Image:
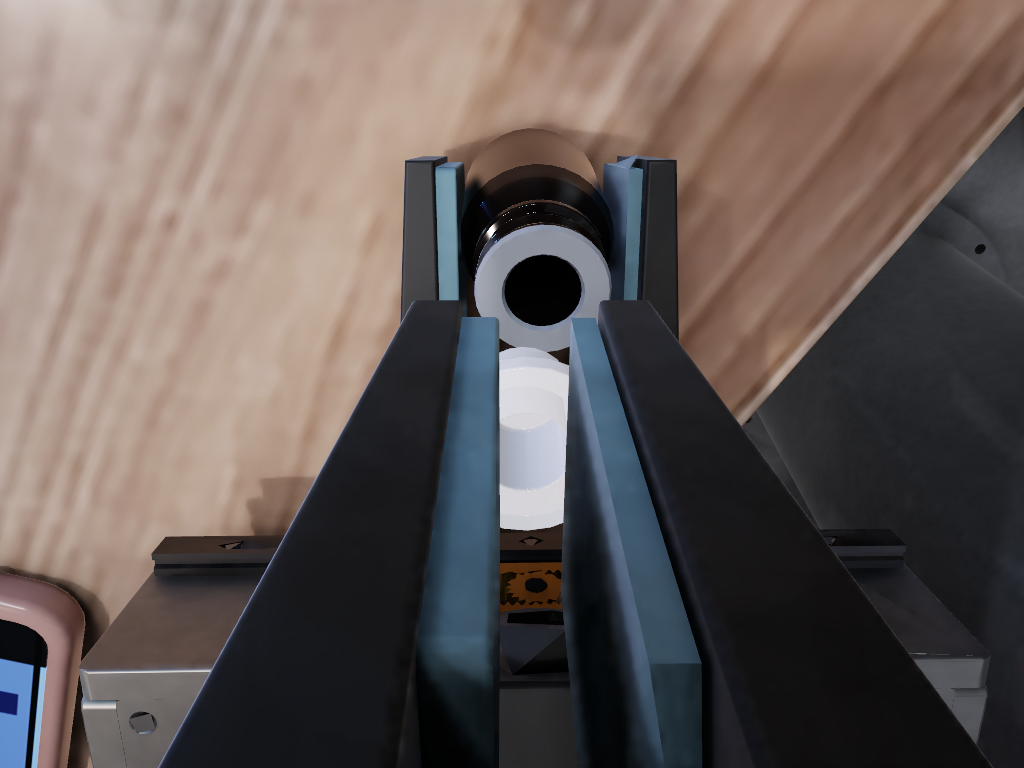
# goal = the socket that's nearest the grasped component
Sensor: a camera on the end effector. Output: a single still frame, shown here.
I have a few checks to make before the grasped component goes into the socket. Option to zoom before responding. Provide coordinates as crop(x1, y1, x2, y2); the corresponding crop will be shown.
crop(320, 190, 720, 590)
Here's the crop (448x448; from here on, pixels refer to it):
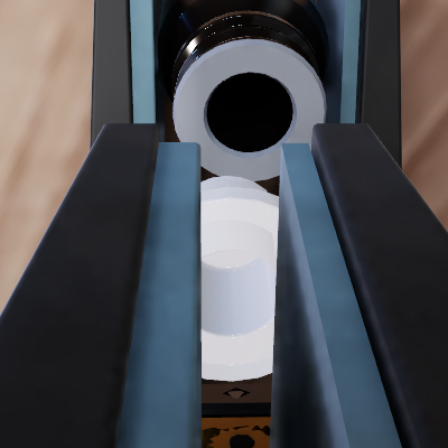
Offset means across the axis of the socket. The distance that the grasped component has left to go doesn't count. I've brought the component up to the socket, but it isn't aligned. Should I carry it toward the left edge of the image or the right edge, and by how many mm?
The right edge, 3.6 mm
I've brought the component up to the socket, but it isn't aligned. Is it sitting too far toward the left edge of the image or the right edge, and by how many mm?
The left edge, 3.6 mm
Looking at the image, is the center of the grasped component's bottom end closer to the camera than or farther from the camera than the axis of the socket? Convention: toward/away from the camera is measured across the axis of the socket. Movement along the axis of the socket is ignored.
Closer
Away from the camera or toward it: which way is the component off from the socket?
toward
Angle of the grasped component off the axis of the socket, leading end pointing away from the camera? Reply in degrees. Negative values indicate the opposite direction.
+4
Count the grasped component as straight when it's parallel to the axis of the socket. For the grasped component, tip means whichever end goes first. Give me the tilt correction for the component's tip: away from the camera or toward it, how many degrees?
Toward the camera, 4°
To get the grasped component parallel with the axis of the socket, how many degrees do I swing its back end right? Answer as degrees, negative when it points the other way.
0
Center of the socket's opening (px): (250, 116)
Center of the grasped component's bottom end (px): (226, 224)
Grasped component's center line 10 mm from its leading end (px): (229, 279)
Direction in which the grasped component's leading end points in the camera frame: [-0.01, -0.44, 0.90]
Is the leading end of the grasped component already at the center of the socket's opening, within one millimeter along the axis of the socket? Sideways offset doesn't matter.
No
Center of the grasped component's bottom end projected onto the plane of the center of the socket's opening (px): (219, 96)
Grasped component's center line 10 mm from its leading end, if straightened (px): (230, 287)
